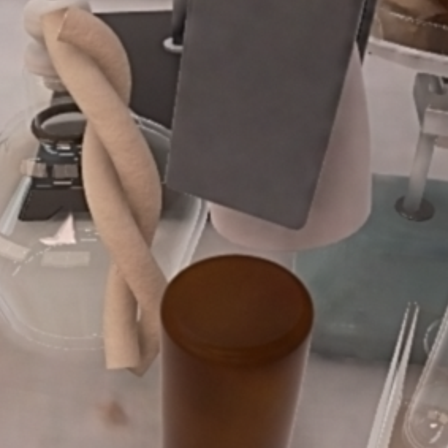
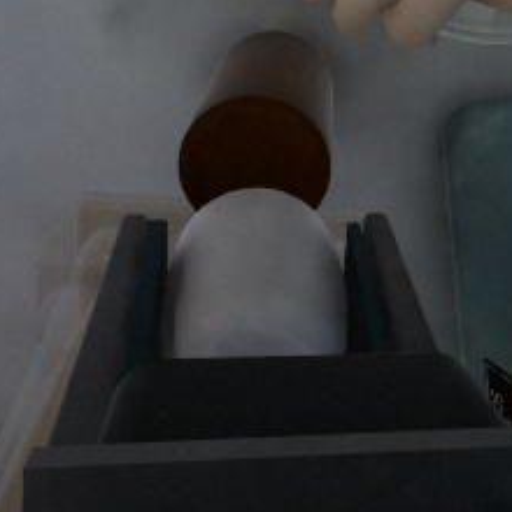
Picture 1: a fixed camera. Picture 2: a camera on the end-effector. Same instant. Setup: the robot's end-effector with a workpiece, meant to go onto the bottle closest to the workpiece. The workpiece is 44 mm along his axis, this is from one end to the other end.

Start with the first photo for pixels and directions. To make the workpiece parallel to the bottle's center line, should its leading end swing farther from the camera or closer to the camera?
Farther

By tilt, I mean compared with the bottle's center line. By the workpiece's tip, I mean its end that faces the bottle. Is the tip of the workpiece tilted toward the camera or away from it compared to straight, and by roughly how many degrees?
Toward the camera, 6°

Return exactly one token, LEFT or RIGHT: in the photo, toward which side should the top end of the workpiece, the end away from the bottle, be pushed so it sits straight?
RIGHT

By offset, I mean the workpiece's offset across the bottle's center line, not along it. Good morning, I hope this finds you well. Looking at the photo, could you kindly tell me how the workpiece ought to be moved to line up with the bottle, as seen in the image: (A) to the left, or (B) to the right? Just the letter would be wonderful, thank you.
A

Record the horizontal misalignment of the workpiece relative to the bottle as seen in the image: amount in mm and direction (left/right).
8 mm right
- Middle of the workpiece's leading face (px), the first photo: (290, 208)
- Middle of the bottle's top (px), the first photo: (238, 297)
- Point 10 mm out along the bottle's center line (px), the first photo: (241, 258)
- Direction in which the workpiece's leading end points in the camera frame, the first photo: [0.21, 0.88, 0.44]
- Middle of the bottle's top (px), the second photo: (254, 174)
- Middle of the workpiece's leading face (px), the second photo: (255, 265)
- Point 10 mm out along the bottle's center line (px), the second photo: (250, 195)
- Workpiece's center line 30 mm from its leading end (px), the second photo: (255, 339)
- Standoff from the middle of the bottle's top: 22 mm
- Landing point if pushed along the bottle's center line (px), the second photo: (264, 210)
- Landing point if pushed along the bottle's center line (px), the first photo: (280, 299)

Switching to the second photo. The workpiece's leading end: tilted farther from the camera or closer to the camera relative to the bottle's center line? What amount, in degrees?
Farther, 10°

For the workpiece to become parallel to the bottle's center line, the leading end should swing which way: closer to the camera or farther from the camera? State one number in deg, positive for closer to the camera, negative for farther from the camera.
10

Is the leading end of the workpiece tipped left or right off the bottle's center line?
Left

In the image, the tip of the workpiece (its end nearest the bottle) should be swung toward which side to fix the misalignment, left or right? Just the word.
right
